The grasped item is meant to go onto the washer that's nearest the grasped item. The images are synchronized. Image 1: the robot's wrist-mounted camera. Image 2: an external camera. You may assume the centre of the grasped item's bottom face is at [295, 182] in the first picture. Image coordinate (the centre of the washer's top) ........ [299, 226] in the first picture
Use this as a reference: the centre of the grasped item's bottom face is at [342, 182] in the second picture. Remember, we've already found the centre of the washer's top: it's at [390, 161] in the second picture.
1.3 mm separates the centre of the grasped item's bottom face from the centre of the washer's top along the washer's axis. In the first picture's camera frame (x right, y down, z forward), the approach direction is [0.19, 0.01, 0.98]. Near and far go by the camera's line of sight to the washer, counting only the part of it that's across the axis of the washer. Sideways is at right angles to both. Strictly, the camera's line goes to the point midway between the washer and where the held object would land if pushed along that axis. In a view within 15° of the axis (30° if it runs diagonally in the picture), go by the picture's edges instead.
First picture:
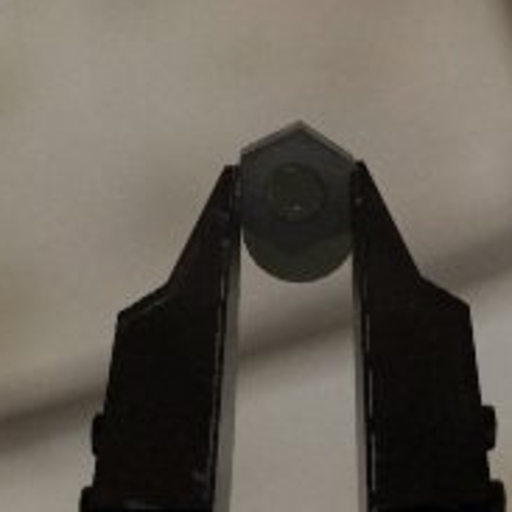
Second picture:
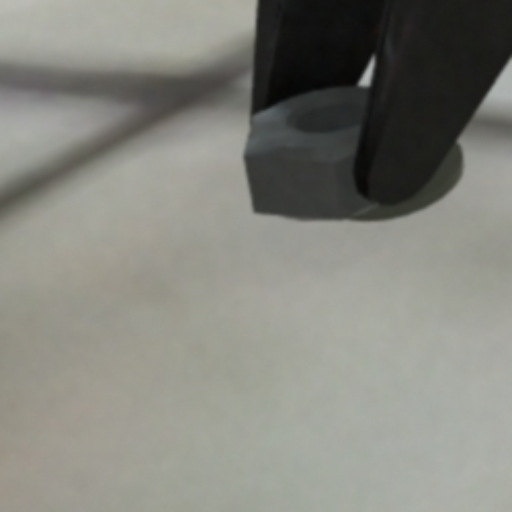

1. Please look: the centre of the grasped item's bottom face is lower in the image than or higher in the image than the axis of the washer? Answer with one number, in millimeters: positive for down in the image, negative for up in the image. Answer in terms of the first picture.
-6
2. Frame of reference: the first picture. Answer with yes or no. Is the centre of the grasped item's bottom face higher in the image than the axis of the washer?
yes
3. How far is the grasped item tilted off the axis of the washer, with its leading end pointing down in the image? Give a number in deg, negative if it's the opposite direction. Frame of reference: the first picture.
-4
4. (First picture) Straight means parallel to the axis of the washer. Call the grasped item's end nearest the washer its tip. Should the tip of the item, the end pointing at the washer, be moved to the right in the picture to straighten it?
Yes
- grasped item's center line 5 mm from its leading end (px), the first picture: [295, 190]
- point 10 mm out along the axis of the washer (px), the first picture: [297, 240]
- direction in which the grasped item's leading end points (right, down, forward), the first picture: [0.16, -0.06, 0.99]
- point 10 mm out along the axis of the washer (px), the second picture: [378, 84]
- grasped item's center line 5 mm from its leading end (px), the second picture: [336, 139]
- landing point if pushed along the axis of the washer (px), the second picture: [344, 192]
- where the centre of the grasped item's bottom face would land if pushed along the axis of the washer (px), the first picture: [295, 180]
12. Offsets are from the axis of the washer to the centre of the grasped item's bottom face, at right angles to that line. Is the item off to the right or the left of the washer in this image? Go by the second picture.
The left
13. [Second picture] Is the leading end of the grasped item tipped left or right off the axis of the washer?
left
